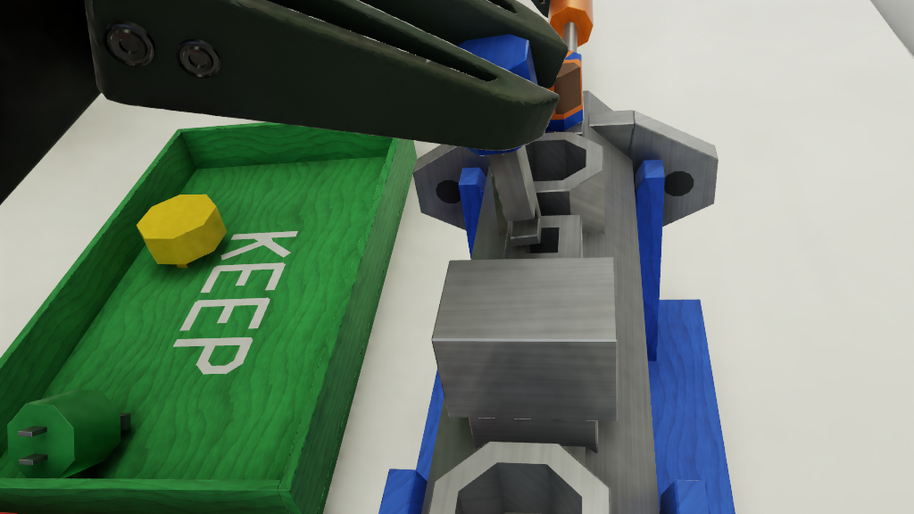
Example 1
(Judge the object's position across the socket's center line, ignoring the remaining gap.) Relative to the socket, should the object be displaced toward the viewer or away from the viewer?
Toward the viewer

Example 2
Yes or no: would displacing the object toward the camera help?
Yes

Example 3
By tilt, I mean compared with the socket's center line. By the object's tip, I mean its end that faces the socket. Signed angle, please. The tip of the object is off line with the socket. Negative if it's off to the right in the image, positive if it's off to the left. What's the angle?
-6°

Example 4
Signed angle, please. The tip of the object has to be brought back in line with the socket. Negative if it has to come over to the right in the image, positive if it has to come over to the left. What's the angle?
6°

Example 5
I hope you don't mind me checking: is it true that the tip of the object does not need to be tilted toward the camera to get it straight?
No

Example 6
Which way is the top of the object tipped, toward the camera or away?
toward

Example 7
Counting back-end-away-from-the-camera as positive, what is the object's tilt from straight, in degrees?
-3 degrees

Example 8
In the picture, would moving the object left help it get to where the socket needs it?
No

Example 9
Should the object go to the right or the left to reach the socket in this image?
The right
